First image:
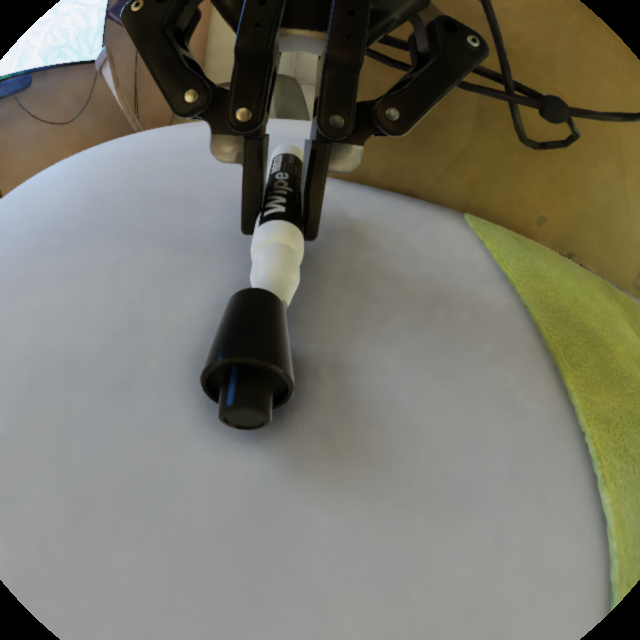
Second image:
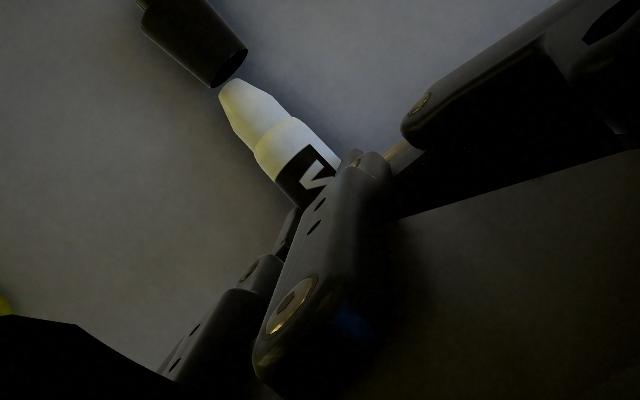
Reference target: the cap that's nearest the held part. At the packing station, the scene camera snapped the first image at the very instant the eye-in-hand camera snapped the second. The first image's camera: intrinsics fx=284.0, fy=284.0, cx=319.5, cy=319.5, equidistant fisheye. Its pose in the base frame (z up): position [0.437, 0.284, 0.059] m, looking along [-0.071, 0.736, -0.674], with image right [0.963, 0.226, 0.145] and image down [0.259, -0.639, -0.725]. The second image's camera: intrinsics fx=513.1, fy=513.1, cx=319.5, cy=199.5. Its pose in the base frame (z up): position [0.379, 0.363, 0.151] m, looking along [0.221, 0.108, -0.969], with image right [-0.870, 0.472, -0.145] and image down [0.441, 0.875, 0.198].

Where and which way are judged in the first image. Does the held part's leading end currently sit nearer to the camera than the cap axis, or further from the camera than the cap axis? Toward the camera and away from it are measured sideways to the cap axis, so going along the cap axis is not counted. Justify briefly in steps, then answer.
The first image: leading end at [272, 306], cap at [255, 311]
The second image: leading end at [229, 88], cap at [228, 67]
Let g be the gap along the axis, d the offset away from the first image's camera, and s the offset to the right in the first image
s ≈ 4.3 mm
In the first image it looks 2.1 mm out along the axis: 0.66 g - 0.75 d + 0.03 s = 2.1
In the second image it looks 4.1 mm out along the axis: 0.97 g + 0.24 d + 0.06 s = 4.1
Solving: g = 3.8 mm, d = 0.7 mm
Final answer: further
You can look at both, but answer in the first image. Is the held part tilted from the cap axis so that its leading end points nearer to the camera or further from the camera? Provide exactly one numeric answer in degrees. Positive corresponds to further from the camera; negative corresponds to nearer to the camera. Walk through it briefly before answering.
Leading end at [272, 306]
50 mm back along its center line: [281, 209]
If it were straight, that would be at [279, 228]
The difference has a component of 19.8 px nearer to the camera
At about 2.27 px/mm, that's 19.8 / 2.27 = 8.7 mm
Its tail end leans asin(8.7 / 50) = 10° that way, so its leading end points further from the camera
Final answer: 10
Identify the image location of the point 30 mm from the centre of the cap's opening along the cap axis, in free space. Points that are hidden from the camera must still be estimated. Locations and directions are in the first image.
[264, 253]
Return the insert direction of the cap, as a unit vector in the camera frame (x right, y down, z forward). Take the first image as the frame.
[0.08, 0.68, -0.73]
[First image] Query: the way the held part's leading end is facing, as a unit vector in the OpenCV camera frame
[0.05, 0.79, -0.61]
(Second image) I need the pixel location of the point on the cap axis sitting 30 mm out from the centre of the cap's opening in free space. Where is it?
[306, 144]
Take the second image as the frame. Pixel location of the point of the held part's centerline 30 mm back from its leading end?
[301, 165]
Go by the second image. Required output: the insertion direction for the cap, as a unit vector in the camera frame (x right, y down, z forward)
[-0.72, -0.70, -0.05]
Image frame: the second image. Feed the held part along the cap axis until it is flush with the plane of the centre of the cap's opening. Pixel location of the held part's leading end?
[219, 79]
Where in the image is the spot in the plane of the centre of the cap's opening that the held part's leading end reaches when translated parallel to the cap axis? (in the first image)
[271, 315]
